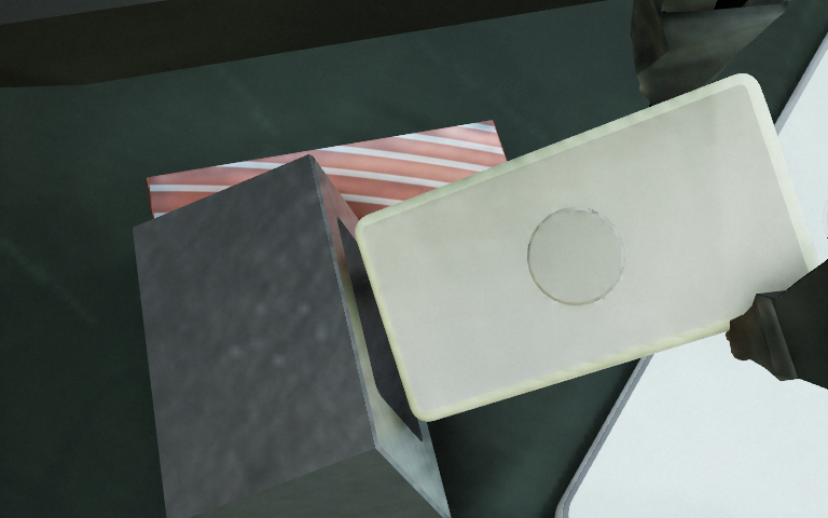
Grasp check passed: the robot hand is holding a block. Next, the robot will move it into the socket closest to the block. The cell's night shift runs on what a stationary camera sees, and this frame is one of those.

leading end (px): (399, 319)
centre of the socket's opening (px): (379, 328)
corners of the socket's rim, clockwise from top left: (335, 212), (381, 274), (424, 445), (377, 392)
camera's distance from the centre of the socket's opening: 23.0 cm
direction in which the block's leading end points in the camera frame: [-0.91, 0.31, 0.29]
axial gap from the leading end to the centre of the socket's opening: 0.0040 m
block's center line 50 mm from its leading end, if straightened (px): (665, 215)
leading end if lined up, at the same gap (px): (400, 320)
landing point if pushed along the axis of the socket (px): (378, 327)
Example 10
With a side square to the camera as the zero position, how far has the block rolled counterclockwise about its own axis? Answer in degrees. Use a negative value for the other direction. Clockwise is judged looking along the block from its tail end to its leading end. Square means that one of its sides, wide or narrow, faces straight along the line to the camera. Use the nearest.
-3
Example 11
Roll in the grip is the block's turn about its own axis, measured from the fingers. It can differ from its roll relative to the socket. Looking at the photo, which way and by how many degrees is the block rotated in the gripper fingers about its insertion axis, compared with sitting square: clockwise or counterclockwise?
counterclockwise, 13°
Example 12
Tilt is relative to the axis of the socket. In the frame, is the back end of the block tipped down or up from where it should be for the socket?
down
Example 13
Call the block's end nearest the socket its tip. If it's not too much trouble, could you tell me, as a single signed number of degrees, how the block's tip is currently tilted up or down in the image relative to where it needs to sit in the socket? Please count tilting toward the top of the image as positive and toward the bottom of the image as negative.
+3°
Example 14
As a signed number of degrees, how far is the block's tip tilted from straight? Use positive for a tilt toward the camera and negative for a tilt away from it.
-8°
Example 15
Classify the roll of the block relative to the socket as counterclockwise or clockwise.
counterclockwise
